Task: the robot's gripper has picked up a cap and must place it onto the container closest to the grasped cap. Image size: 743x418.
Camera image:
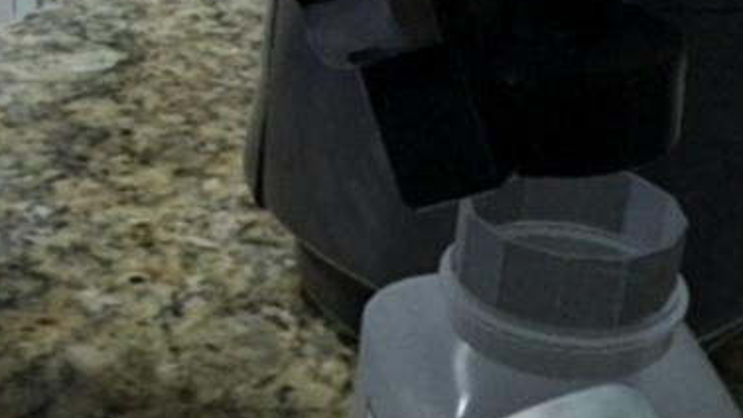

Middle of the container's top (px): (575,204)
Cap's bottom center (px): (535,121)
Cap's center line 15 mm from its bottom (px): (540,47)
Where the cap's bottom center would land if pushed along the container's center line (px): (517,248)
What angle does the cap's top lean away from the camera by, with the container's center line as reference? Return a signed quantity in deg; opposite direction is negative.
0
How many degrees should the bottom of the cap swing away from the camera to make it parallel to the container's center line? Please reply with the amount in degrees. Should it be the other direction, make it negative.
0
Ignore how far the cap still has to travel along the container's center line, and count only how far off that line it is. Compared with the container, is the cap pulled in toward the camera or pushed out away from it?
Pulled in
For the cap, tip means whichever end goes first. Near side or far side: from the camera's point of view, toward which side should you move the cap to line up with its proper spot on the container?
Far side
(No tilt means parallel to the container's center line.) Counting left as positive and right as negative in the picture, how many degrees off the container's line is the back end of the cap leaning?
4°
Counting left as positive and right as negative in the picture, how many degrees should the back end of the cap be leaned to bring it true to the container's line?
-4°
